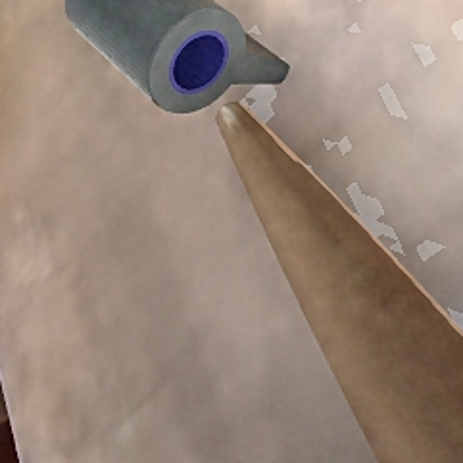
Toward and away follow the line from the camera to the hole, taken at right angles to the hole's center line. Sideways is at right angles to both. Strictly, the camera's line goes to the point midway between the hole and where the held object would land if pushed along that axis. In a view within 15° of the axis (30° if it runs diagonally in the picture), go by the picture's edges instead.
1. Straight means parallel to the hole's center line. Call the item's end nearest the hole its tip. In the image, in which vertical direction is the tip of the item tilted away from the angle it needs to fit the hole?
Up
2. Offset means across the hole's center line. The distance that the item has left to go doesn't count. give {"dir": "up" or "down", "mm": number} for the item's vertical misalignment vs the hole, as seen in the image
{"dir": "down", "mm": 3.6}
